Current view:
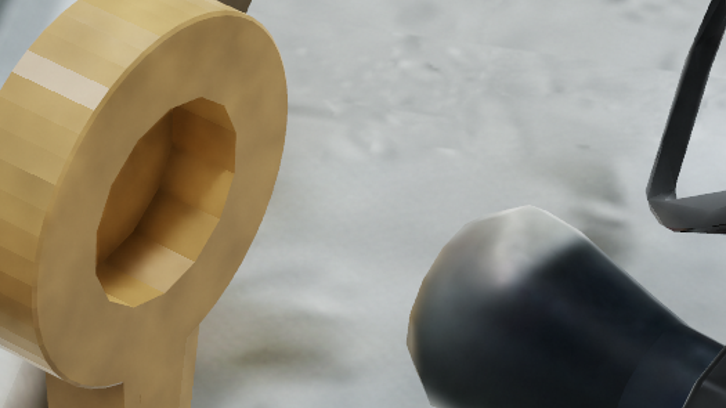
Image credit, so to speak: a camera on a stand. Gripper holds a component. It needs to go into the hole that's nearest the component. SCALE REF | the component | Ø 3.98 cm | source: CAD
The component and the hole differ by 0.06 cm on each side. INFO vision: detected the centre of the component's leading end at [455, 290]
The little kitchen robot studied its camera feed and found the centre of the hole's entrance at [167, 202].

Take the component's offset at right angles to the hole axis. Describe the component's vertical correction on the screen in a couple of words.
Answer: Move it down
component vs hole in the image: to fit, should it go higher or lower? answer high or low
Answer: low
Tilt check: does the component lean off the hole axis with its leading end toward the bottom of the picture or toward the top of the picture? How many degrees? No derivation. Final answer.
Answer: up, 2 degrees
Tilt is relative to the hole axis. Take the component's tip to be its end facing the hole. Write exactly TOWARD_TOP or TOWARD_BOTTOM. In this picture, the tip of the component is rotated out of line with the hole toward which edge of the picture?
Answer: TOWARD_TOP
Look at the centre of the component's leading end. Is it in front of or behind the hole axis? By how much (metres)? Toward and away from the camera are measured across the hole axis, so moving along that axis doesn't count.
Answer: behind, 0.0080 m
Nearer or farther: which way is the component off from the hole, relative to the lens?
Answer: Farther
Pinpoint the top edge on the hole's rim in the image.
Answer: [217, 99]
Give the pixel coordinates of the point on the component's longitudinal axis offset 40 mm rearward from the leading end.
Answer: [645, 390]
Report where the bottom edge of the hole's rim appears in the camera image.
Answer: [117, 305]
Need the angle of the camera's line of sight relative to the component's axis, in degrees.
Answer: 67 degrees
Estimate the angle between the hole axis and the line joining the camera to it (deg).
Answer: 61 degrees
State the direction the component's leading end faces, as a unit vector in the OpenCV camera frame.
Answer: [-0.82, -0.42, 0.40]
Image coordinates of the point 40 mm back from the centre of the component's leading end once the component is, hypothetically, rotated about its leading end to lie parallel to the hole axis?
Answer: [647, 381]
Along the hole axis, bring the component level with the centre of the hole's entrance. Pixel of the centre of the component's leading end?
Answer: [206, 171]
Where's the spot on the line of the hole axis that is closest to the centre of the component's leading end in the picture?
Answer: [418, 323]
